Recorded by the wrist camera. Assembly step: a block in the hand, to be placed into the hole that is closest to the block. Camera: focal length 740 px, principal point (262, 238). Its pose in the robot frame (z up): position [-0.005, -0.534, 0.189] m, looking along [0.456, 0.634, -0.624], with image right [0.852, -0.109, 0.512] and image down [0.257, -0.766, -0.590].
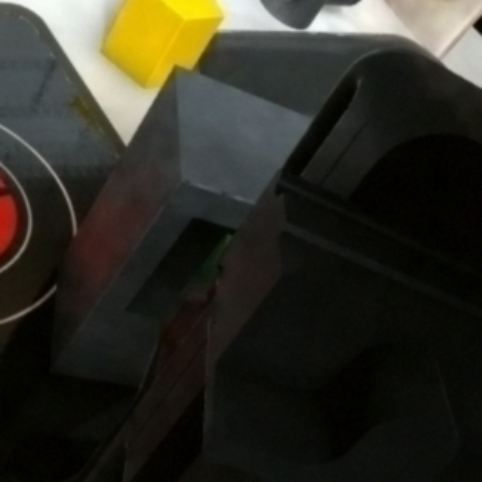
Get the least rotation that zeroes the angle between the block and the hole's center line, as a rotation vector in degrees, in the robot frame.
[-5, 0, 10]
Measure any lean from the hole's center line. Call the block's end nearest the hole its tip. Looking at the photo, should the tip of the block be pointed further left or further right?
It should be pointed further left.
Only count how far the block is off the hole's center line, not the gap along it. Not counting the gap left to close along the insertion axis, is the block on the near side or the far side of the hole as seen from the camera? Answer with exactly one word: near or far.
near
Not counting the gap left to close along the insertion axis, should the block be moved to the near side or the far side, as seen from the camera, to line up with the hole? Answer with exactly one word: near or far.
far
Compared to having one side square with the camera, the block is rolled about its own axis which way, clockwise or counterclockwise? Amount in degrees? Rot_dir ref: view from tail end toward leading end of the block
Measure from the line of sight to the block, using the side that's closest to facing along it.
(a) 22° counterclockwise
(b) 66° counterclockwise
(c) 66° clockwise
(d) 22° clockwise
d
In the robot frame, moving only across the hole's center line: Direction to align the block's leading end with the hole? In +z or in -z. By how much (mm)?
5.0 mm -z
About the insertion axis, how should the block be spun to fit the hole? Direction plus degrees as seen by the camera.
CW 3°
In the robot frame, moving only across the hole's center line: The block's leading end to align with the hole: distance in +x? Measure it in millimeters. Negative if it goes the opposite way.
-6.3
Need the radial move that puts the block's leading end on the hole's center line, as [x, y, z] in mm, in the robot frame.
[-6.3, 0.0, -5.0]
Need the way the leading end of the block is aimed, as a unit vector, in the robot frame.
[0.18, 0.98, 0.08]
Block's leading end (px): (240, 296)
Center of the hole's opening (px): (206, 280)
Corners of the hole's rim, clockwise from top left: (193, 216), (295, 247), (217, 331), (124, 310)
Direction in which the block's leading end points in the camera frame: [0.09, -0.76, 0.65]
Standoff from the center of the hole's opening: 6.8 mm
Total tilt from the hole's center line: 11°
